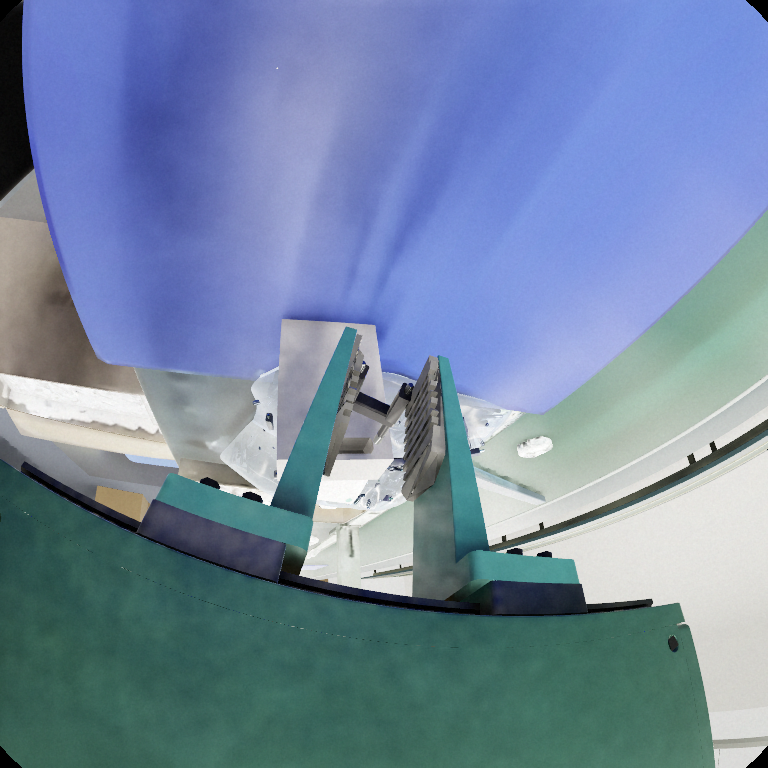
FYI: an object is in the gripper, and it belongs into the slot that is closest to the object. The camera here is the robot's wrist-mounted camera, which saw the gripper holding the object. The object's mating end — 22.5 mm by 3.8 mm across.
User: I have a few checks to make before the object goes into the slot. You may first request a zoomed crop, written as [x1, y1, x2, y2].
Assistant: [300, 350, 420, 470]
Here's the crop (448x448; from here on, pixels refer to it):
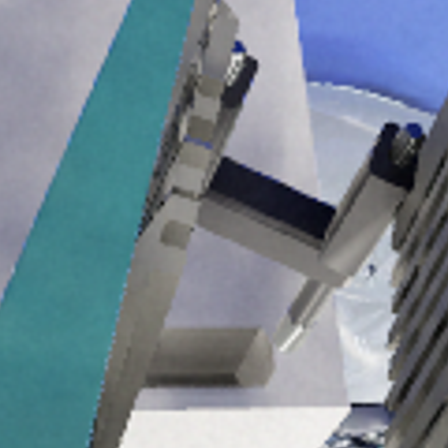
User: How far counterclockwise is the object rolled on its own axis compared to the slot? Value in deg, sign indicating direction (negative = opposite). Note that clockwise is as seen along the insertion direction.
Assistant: -27
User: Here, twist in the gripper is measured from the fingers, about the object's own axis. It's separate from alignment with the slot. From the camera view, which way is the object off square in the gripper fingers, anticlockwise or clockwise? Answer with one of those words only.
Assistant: clockwise
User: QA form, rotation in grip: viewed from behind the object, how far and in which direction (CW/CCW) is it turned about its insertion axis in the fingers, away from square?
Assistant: 11° CW
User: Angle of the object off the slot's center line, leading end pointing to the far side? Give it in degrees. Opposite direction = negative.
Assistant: -1
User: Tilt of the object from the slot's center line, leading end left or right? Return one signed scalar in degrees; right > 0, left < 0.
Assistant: 0
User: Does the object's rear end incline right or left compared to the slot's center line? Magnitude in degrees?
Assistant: 0°
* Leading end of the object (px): (216, 312)
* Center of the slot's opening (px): (175, 357)
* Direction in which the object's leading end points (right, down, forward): [-0.27, 0.54, 0.80]
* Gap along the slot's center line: 16.4 mm
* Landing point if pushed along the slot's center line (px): (193, 362)
